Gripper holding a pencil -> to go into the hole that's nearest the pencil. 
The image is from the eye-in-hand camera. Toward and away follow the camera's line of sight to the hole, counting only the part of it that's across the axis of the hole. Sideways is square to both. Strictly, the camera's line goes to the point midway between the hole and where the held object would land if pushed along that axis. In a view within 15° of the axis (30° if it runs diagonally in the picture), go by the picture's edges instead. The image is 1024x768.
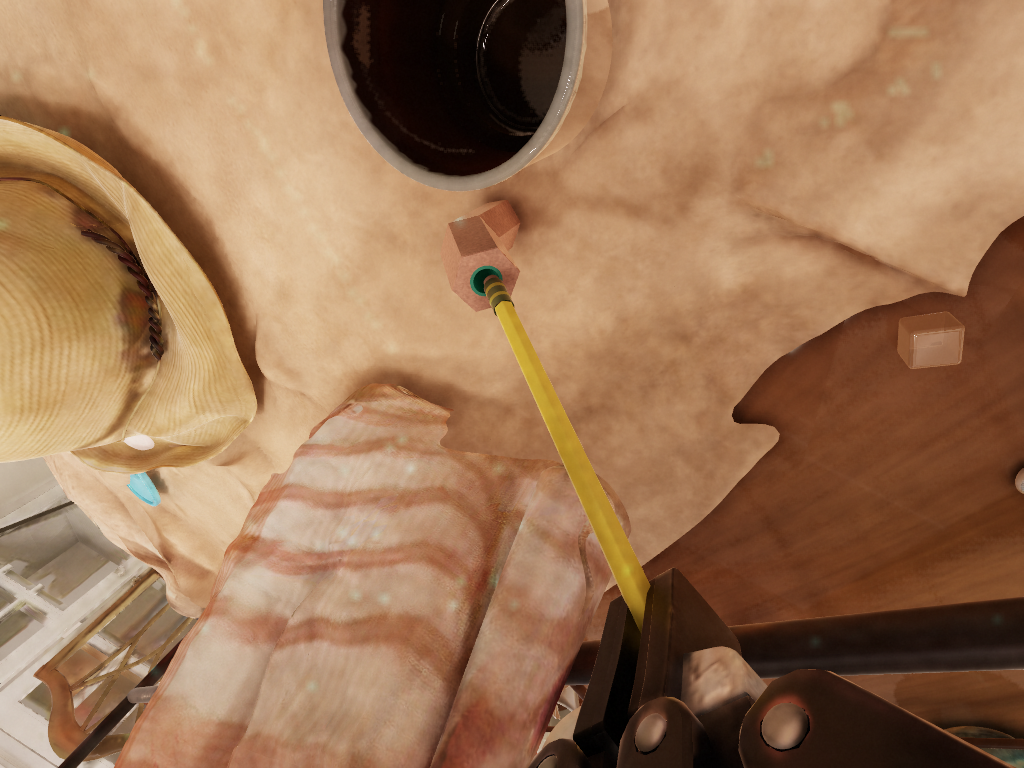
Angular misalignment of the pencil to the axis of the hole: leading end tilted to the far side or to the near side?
near side
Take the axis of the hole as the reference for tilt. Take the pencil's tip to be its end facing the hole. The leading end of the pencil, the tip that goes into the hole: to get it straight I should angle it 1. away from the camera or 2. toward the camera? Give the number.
1
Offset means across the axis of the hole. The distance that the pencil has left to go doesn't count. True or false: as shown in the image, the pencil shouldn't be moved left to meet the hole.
False
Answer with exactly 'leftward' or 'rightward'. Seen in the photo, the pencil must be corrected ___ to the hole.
leftward
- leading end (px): (490, 280)
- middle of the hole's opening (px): (486, 281)
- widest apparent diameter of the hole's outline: 27 px
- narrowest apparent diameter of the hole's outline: 24 px
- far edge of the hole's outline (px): (491, 292)
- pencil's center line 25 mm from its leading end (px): (510, 321)
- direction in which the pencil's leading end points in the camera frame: [-0.30, -0.72, 0.63]
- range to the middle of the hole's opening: 18.1 cm
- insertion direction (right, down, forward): [-0.24, -0.60, 0.77]
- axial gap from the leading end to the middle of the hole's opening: 1 mm
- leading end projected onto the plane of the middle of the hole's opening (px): (490, 279)
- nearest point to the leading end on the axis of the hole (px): (487, 282)
